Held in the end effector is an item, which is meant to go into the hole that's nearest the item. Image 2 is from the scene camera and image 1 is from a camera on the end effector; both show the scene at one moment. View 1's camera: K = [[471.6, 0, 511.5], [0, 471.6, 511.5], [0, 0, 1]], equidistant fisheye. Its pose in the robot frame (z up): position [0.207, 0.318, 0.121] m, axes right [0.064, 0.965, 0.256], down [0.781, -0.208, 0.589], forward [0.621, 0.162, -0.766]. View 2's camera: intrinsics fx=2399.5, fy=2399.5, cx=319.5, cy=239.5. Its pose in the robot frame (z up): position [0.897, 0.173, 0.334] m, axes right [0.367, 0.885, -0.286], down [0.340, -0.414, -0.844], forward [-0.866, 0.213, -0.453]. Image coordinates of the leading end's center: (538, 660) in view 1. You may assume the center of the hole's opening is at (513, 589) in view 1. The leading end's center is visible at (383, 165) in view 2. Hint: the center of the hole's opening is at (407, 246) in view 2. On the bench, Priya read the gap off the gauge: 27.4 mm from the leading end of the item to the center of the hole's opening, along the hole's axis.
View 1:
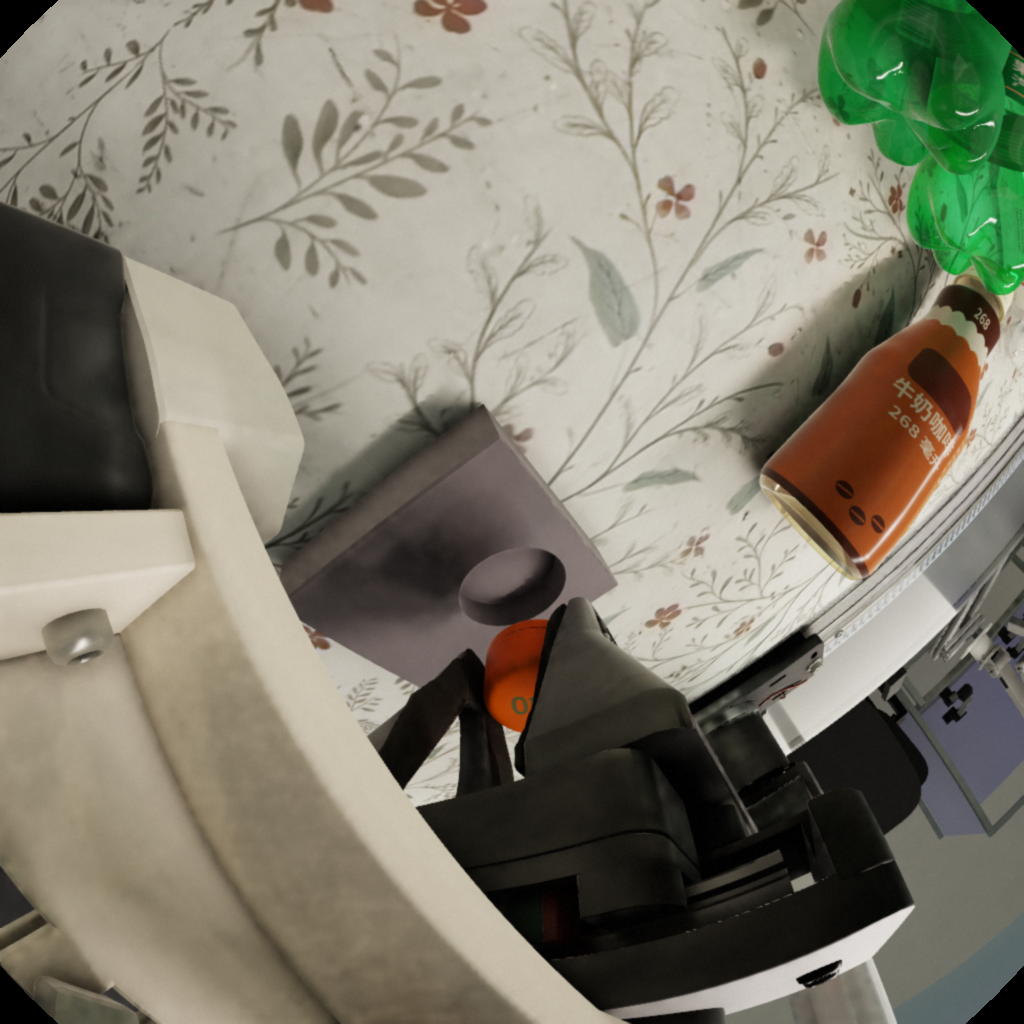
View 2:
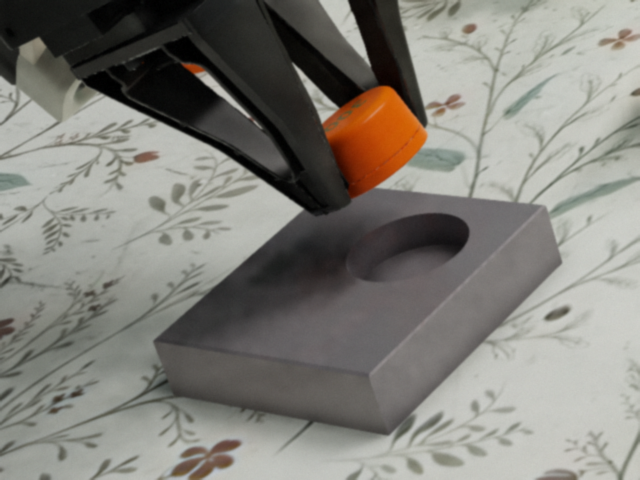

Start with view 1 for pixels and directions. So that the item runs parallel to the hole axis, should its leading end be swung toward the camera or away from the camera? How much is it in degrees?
Toward, 19°

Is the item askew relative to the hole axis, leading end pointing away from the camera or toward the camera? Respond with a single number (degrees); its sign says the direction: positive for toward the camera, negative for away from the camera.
-19

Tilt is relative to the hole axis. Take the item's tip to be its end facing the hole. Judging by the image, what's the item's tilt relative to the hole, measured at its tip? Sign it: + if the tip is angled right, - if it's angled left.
12°

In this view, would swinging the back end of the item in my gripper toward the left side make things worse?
Yes

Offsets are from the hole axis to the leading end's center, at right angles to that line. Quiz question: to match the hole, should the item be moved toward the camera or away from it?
Toward it

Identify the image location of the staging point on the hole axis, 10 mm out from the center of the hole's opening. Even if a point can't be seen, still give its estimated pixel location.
(521, 612)

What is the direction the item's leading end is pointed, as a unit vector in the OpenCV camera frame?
[0.03, -0.39, 0.92]

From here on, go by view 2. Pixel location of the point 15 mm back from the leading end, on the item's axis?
(351, 123)

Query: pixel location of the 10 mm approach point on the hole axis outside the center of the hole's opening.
(397, 216)

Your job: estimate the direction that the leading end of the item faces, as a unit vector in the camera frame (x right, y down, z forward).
[0.59, 0.77, 0.24]

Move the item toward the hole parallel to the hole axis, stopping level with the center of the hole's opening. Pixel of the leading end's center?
(410, 249)

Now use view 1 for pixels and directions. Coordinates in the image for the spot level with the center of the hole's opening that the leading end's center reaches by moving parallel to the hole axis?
(513, 594)
